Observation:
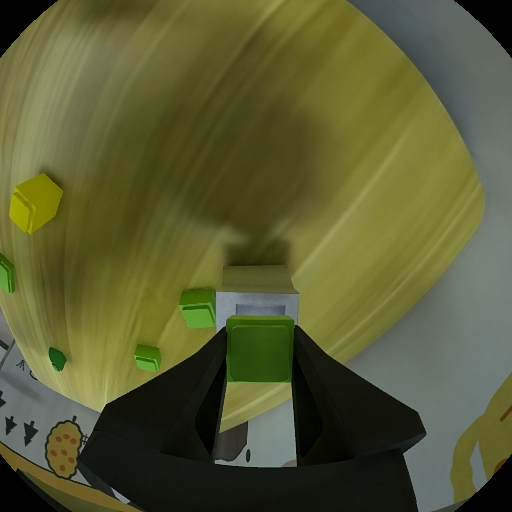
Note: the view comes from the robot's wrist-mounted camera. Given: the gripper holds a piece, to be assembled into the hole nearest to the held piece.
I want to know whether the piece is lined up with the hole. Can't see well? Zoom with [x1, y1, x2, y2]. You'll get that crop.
[210, 280, 320, 390]
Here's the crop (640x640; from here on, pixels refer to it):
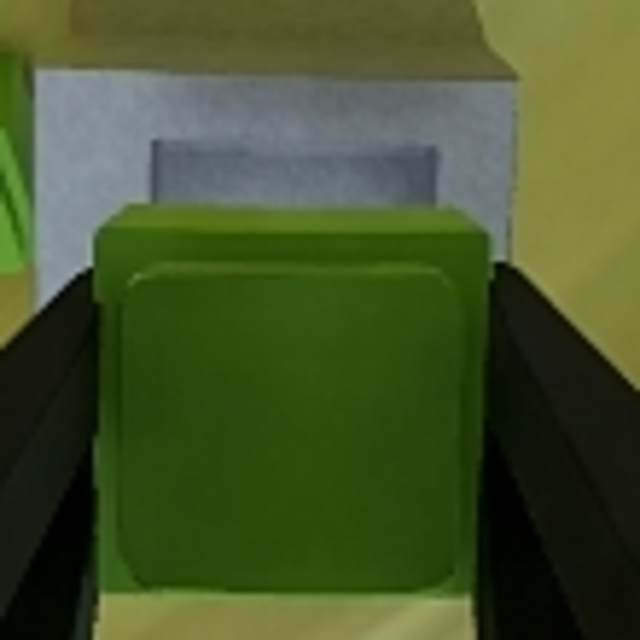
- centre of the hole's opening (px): [290, 280]
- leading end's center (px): [290, 371]
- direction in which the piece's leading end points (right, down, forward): [0.02, 0.16, 0.99]
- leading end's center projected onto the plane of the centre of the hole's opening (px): [290, 265]
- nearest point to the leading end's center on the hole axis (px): [290, 390]

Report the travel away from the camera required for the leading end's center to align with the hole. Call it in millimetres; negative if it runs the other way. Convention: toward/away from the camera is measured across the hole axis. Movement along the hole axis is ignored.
2

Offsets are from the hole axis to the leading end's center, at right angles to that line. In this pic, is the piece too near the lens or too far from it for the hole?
Too near

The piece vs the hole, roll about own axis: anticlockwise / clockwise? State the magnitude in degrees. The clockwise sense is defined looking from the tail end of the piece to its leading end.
anticlockwise, 1°

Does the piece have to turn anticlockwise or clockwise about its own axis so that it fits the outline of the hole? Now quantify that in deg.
clockwise, 1°

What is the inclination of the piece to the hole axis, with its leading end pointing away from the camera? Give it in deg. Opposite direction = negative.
10
